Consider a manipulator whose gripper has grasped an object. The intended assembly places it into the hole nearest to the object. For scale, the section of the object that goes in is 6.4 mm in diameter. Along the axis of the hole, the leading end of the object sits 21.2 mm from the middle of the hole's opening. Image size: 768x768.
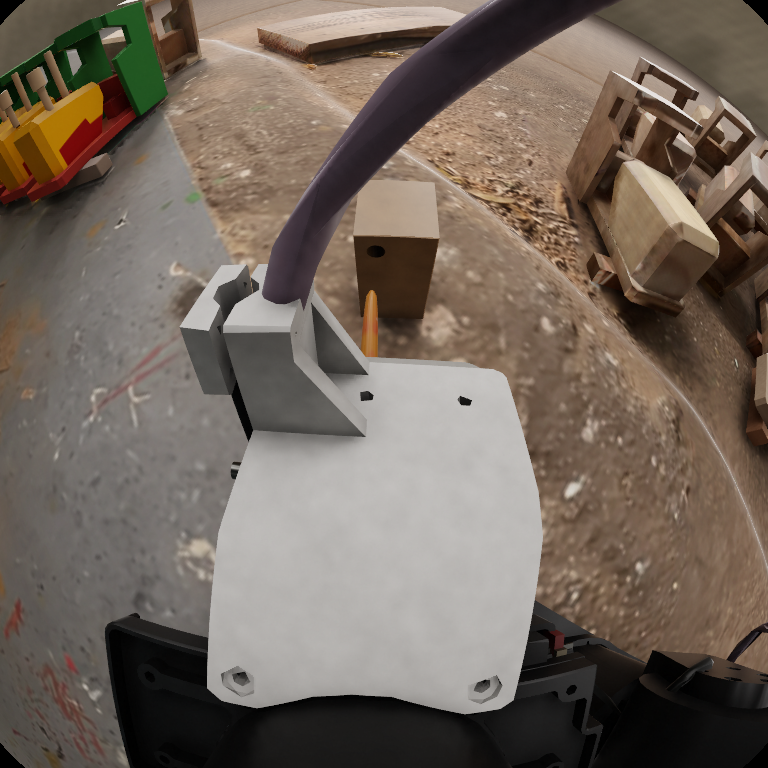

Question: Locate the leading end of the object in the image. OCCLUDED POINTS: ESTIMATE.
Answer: (371, 291)
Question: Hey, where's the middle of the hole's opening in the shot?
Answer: (375, 251)
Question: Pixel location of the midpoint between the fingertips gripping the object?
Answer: (360, 639)
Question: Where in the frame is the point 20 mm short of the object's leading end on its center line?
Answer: (369, 334)
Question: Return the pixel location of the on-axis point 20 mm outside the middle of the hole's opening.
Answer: (373, 286)
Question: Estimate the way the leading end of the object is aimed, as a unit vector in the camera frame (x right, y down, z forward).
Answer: [0.03, -0.98, 0.19]
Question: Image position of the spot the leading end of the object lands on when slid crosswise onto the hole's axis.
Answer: (373, 288)
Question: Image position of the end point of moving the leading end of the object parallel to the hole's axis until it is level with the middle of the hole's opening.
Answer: (374, 254)
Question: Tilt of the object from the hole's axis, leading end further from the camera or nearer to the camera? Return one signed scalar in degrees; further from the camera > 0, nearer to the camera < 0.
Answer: -9.2
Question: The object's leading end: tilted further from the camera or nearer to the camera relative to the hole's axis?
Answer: nearer
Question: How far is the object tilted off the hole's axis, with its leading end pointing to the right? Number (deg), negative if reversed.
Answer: -0.5
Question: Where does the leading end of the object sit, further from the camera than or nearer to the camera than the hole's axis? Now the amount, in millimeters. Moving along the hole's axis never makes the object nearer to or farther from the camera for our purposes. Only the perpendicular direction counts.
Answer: further, 2.1 mm
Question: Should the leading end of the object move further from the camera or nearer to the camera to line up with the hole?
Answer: nearer
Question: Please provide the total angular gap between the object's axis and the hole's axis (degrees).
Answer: 9.2 degrees
